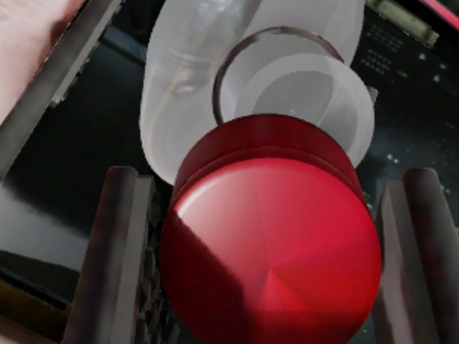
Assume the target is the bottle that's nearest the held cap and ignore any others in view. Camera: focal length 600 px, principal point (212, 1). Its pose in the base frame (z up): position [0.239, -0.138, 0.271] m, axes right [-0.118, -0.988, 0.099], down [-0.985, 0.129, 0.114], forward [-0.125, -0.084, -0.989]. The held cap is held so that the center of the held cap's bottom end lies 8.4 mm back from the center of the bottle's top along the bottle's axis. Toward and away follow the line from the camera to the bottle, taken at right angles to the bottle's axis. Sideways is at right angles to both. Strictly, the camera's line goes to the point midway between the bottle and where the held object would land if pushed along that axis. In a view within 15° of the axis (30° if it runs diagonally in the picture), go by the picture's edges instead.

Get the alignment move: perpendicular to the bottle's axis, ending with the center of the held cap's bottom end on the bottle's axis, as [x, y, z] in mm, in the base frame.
[9.4, -9.2, 0.0]
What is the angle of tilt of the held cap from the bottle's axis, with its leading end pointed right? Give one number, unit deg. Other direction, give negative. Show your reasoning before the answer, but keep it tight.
Leading end at (267, 205)
10 mm back along its center line: (268, 237)
If it were straight, that would be at (280, 236)
The difference has a component of 10.1 px left
At about 6.98 px/mm, that's 10.1 / 6.98 = 1.4 mm
Its rear end leans asin(1.4 / 10) = 8° that way, so its leading end points right
Answer: 8
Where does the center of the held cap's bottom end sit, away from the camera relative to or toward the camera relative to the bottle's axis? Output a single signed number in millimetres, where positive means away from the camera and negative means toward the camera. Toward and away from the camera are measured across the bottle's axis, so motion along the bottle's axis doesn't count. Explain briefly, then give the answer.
Leading end at (267, 205), bottle at (304, 124)
Gap along the axis ≈ 8.4 mm
Pushed straight on, it lands at (258, 183)
Its miss has a component of 27.9 px away from the camera
Scale that way ≈ 5.46 px/mm
Offset = 27.9 / 5.46 = 5.1 mm
Answer: 5.1
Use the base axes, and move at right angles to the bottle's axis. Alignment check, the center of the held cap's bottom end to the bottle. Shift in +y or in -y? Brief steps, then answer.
Move right ≈ 12.2 mm, along [0.39, -0.92, 0.00]
Move away from the camera ≈ -5.1 mm, along [-0.92, -0.39, 0.00]
y: 12.2 × -0.92 + -5.1 × -0.39 = -9.2 mm
Answer: -y
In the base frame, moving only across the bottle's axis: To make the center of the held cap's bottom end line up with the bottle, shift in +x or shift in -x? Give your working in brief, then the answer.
Move right ≈ 12.2 mm, along [0.39, -0.92, 0.00]
Move away from the camera ≈ -5.1 mm, along [-0.92, -0.39, 0.00]
x: 12.2 × 0.39 + -5.1 × -0.92 = 9.4 mm
Answer: +x
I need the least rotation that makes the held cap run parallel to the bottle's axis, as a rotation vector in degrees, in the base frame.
[10, -1, 0]
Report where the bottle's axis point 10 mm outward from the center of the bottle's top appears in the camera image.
(320, 144)
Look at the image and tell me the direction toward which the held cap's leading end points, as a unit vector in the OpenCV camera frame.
[0.07, -0.12, 0.99]
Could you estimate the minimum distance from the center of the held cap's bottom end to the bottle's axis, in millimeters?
13.2 mm
